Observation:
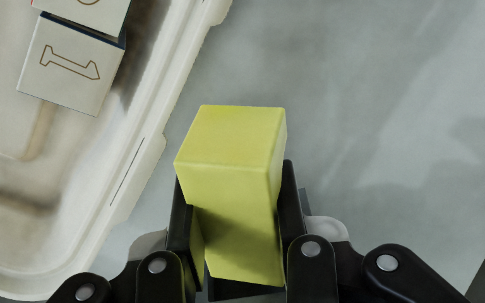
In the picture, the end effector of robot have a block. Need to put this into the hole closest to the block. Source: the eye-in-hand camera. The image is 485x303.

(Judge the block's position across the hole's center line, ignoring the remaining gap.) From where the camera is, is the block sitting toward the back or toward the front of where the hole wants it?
back
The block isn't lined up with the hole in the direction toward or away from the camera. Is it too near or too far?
Too far
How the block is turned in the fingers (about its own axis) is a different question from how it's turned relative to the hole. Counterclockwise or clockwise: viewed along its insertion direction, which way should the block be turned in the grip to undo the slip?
It should be turned counterclockwise in the grip.
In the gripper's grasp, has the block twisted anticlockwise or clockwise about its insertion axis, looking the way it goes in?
Clockwise
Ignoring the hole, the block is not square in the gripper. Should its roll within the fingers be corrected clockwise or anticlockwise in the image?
Anticlockwise
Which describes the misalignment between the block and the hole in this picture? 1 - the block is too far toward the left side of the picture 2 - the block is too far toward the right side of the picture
2
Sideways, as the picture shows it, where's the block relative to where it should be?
Too far right
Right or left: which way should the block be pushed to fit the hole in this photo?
It should be pushed to the left.
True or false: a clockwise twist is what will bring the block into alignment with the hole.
False
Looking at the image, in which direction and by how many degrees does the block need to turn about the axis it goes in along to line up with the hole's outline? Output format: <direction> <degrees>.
counterclockwise 18.3
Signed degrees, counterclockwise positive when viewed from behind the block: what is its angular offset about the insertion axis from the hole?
-18.3
